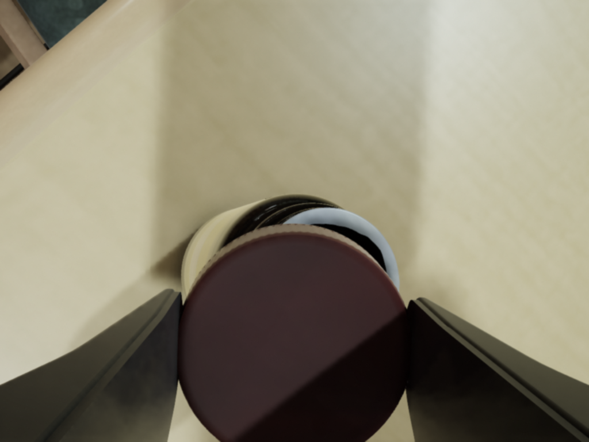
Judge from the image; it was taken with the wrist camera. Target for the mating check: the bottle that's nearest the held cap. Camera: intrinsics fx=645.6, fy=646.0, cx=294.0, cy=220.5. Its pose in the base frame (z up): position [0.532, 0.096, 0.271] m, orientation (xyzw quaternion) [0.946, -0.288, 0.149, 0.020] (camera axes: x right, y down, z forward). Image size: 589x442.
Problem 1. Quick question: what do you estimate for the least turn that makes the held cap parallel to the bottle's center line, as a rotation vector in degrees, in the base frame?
[1, 17, 0]
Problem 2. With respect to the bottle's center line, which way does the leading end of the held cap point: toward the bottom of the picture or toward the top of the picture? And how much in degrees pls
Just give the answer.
12° up
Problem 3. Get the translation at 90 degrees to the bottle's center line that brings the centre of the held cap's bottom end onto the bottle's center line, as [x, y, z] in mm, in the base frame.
[18.4, -3.6, 0.0]
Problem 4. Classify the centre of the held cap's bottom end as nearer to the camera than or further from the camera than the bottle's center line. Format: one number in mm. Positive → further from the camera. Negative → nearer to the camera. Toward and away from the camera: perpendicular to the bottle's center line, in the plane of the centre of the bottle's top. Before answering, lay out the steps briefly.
Leading end at (292, 333), bottle at (329, 285)
Gap along the axis ≈ 27.3 mm
Pushed straight on, it lands at (256, 319)
Its miss has a component of 62.4 px nearer to the camera
Scale that way ≈ 4.19 px/mm
Offset = 62.4 / 4.19 = 14.9 mm
Answer: -14.9
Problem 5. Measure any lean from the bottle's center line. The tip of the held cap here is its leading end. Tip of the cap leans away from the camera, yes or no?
Yes
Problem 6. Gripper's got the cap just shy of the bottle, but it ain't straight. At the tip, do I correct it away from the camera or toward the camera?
Toward
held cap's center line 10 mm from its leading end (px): (294, 349)
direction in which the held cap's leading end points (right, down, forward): [-0.04, -0.09, 0.99]
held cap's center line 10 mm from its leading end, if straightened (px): (309, 340)
